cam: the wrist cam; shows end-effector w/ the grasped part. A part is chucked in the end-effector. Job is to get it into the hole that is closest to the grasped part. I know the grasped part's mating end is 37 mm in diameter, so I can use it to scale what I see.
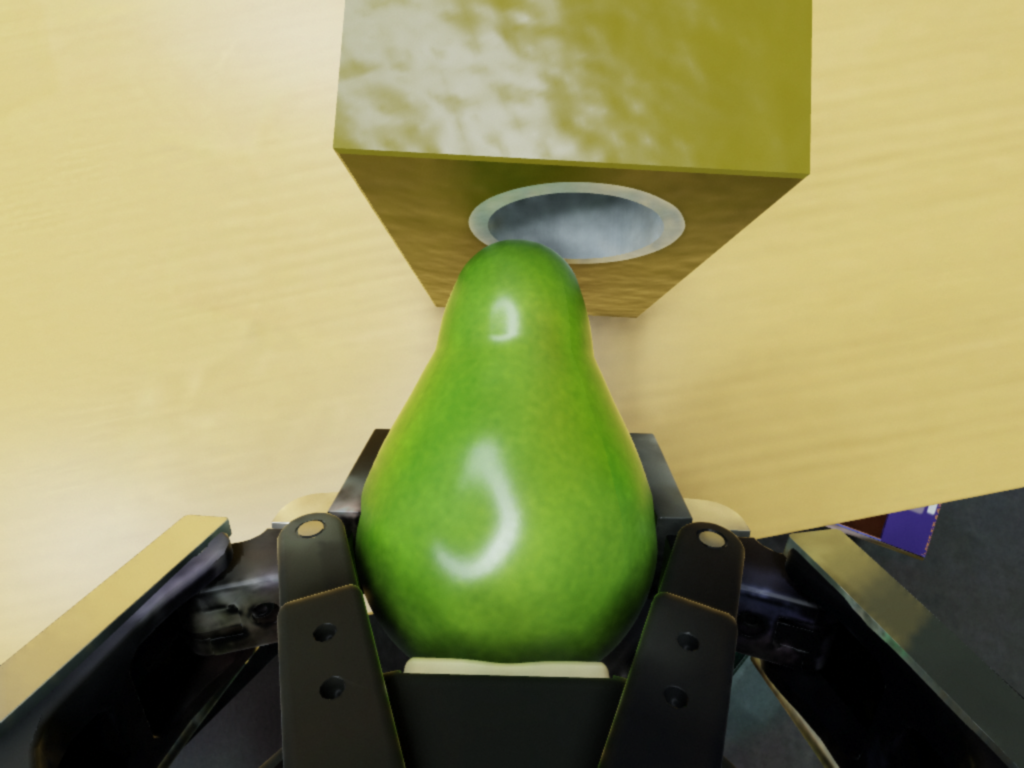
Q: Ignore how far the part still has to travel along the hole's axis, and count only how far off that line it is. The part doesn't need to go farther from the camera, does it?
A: No, it doesn't.
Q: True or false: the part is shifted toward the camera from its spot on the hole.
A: False
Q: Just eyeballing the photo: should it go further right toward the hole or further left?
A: It should go further right.
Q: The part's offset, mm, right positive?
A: -12.6 mm
